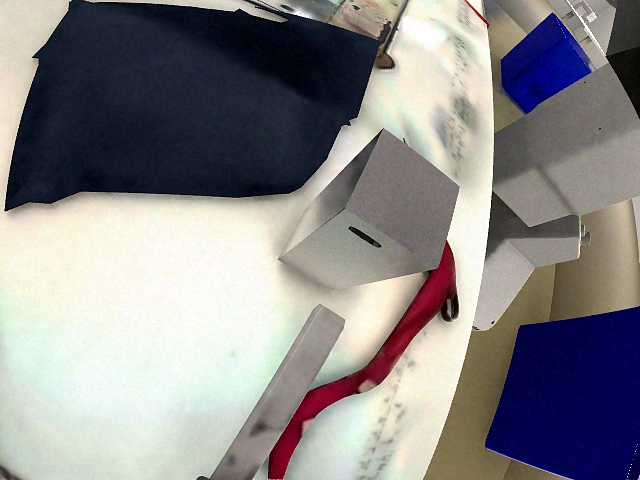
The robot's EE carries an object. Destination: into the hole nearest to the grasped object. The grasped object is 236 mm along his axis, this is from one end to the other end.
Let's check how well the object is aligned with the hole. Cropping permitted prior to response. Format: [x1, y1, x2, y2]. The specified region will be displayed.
[210, 160, 510, 460]
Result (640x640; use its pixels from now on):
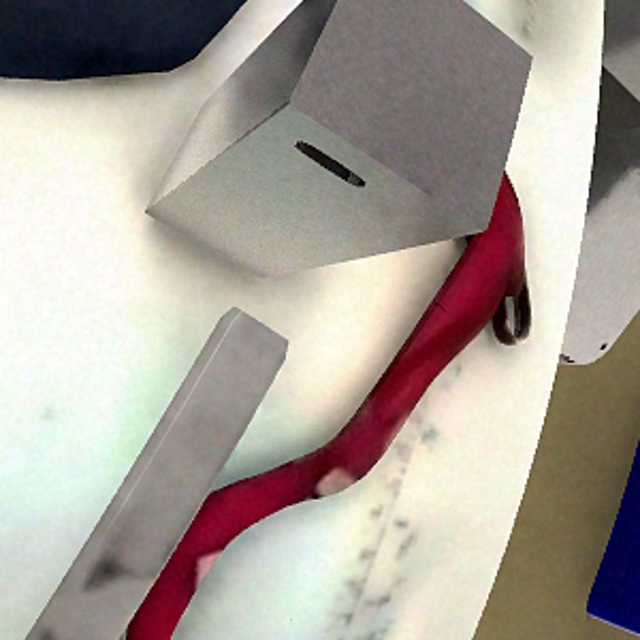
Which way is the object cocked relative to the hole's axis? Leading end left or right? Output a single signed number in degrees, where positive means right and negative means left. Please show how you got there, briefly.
Leading end at (261, 324)
30 mm back along its center line: (154, 508)
If it were straight, that would be at (170, 516)
The difference has a component of 18.4 px left
At about 7.38 px/mm, that's 18.4 / 7.38 = 2.5 mm
Its back end leans asin(2.5 / 30) = 5° that way, so its leading end points right
Answer: 5
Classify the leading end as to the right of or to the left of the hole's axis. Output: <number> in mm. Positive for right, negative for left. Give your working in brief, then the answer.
Leading end at (261, 324), hole at (330, 164)
Gap along the axis ≈ 26.7 mm
Pushed straight in, it lands at (331, 167)
Its miss has a component of 1.6 px right
Scale that way ≈ 6.48 px/mm
Offset = 1.6 / 6.48 = 0.2 mm
Answer: 0.2
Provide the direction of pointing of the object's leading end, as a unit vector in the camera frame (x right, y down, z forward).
[0.49, -0.79, 0.36]
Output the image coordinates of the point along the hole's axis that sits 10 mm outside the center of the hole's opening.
(306, 221)
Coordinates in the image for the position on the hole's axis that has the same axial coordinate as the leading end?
(260, 323)
